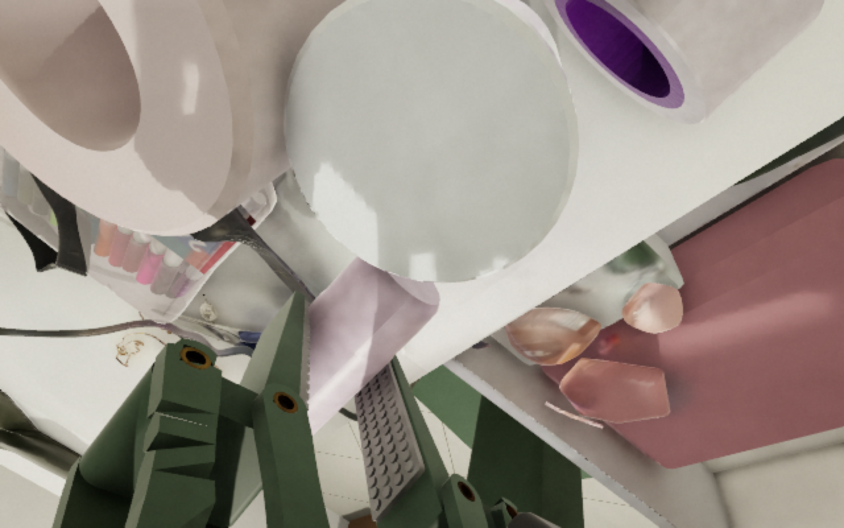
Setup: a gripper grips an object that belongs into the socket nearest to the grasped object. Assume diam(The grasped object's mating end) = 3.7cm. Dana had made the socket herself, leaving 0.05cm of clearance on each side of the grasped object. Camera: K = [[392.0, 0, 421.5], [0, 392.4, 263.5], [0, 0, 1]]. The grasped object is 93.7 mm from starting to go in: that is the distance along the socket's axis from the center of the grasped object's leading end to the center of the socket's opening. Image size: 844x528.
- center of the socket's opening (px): (615, 50)
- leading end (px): (408, 272)
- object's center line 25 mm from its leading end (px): (366, 315)
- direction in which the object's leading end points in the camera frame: [0.67, -0.69, -0.28]
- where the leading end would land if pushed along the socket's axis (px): (613, 51)
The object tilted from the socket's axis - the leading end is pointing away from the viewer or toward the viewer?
away
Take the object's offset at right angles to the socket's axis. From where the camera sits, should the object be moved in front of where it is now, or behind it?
in front
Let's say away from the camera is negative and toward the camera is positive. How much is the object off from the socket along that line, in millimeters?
-2 mm
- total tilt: 6°
